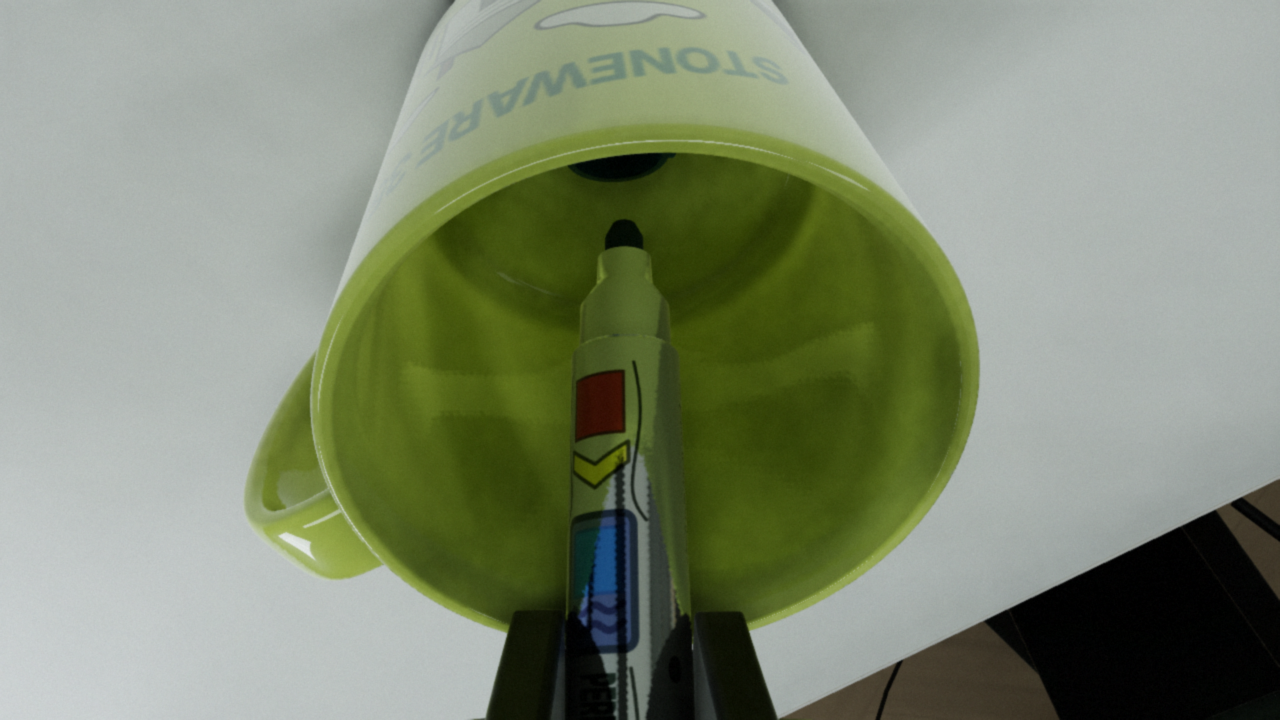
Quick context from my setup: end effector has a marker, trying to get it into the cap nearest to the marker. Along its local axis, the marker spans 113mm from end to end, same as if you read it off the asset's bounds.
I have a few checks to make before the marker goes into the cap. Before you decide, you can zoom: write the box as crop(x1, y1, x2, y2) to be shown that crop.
crop(450, 60, 760, 370)
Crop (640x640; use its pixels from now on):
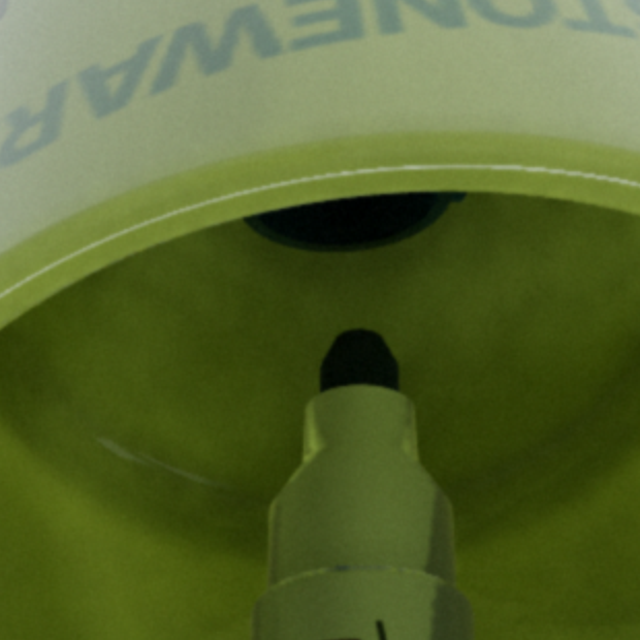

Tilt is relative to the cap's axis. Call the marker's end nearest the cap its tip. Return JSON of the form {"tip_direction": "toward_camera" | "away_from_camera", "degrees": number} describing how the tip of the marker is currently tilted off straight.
{"tip_direction": "away_from_camera", "degrees": 4}

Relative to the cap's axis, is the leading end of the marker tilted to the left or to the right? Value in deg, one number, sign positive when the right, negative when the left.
3

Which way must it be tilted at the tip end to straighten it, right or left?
left

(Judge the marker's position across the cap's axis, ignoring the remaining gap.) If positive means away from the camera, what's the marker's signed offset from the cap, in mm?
+3.4 mm

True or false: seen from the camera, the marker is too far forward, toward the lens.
False

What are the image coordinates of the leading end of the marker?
(359, 333)

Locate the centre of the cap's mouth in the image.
(345, 198)

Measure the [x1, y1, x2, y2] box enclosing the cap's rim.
[253, 147, 437, 244]

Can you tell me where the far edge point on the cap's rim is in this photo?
(349, 244)

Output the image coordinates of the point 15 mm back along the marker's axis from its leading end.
(360, 497)

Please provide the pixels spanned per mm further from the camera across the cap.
6.4

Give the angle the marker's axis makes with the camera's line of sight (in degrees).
59°

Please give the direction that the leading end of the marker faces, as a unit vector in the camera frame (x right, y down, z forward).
[-0.02, -0.92, 0.39]

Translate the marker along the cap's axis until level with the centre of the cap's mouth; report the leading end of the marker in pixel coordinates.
(349, 218)

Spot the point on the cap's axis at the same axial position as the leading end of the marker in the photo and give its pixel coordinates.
(354, 313)
